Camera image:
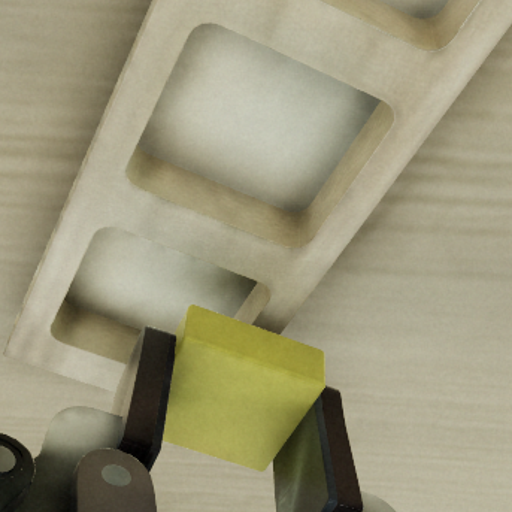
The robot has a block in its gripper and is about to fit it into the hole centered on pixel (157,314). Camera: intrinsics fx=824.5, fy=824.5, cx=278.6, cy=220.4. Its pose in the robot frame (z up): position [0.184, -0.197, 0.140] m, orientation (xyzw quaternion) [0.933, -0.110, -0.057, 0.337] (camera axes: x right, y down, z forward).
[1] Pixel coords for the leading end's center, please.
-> (230, 372)

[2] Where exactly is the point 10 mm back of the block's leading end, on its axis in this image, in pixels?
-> (227, 407)

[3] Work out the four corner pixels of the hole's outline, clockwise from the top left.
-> (100, 221), (277, 289), (204, 390), (45, 337)

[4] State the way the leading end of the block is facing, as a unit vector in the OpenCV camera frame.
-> [0.03, -0.58, 0.81]

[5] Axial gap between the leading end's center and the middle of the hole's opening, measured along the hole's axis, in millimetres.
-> 7.5 mm

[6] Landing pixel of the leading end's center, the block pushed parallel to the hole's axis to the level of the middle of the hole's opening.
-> (233, 347)

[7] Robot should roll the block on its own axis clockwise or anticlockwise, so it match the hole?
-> clockwise

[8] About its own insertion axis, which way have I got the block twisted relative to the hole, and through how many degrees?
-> Counterclockwise, through 2 degrees.

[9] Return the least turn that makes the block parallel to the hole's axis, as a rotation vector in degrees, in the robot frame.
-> [4, -1, 0]

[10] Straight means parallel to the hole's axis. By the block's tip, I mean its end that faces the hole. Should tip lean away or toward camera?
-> toward

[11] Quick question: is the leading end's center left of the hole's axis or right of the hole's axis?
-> Right

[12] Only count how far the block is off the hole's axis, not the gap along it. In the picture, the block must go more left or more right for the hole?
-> More left

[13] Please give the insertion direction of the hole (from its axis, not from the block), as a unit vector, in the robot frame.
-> [0.00, 0.00, -1.00]

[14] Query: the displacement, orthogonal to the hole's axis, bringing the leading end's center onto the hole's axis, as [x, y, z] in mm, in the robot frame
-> [-13.4, 14.1, 0.0]

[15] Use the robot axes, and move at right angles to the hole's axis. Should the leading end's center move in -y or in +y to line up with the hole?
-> +y

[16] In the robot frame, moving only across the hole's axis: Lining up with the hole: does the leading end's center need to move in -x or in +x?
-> -x

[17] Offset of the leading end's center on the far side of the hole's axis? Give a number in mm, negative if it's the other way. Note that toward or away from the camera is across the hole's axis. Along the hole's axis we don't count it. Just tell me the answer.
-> 7.6

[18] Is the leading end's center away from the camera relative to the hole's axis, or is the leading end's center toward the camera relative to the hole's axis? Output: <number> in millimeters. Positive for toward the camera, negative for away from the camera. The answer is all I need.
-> -7.6
